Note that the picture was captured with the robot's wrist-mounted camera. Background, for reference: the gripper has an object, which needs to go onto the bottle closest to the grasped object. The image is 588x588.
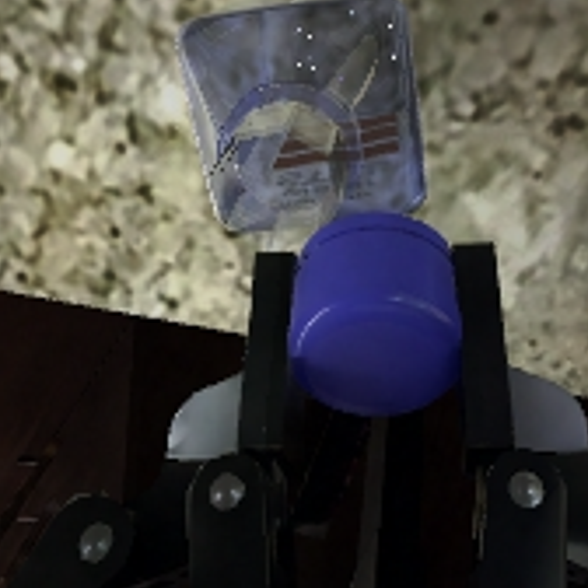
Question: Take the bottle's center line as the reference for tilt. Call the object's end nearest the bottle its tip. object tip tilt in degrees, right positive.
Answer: -4
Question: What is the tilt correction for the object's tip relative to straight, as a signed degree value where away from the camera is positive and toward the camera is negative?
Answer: +15°
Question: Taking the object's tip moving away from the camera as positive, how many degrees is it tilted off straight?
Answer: -15°
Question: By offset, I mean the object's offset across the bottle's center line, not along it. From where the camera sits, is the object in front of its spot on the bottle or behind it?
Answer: behind
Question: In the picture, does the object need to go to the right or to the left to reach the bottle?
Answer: It needs to go to the left.
